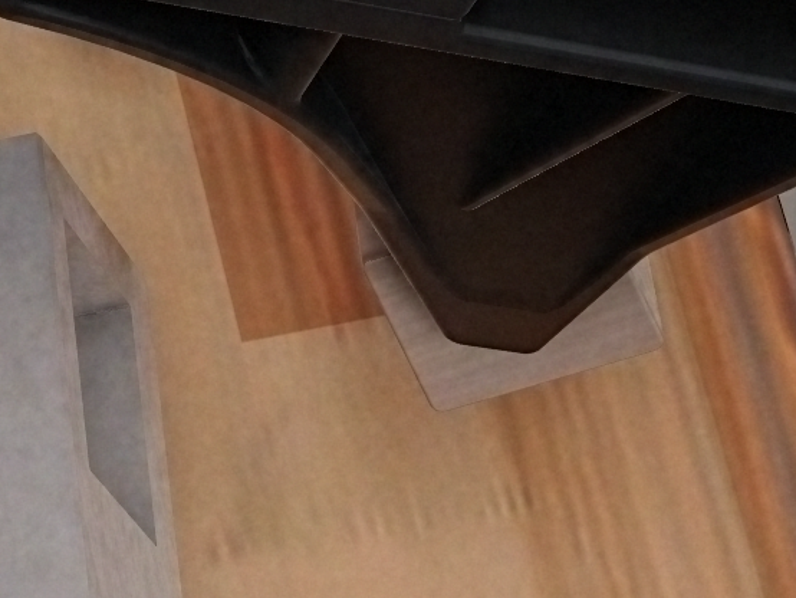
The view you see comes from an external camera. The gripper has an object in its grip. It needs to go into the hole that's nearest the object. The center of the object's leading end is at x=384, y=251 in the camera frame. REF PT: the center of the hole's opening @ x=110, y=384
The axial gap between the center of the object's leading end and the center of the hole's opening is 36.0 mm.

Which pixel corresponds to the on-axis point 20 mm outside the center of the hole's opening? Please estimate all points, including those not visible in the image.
x=269, y=354
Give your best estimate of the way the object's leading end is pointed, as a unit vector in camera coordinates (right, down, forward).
[-0.93, 0.28, 0.23]
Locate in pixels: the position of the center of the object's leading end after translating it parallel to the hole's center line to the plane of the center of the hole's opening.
x=98, y=306
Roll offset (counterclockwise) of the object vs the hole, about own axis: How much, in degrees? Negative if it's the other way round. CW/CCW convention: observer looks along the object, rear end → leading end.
-21
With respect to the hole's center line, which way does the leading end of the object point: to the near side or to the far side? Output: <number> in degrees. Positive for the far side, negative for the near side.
1
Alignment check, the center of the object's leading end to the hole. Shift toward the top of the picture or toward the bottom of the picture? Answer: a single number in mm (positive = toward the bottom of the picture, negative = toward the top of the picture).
9.7
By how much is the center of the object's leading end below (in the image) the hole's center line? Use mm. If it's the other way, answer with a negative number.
-9.7
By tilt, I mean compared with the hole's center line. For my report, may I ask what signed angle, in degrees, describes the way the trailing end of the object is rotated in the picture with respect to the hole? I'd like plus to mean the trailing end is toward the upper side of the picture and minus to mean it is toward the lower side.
+6°
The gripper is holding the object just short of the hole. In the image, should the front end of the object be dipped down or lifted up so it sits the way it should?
up
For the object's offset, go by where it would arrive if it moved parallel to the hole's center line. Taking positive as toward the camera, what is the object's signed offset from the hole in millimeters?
-1.3 mm
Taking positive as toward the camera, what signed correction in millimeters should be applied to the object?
+1.3 mm
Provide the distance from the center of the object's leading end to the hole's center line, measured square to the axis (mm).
9.8
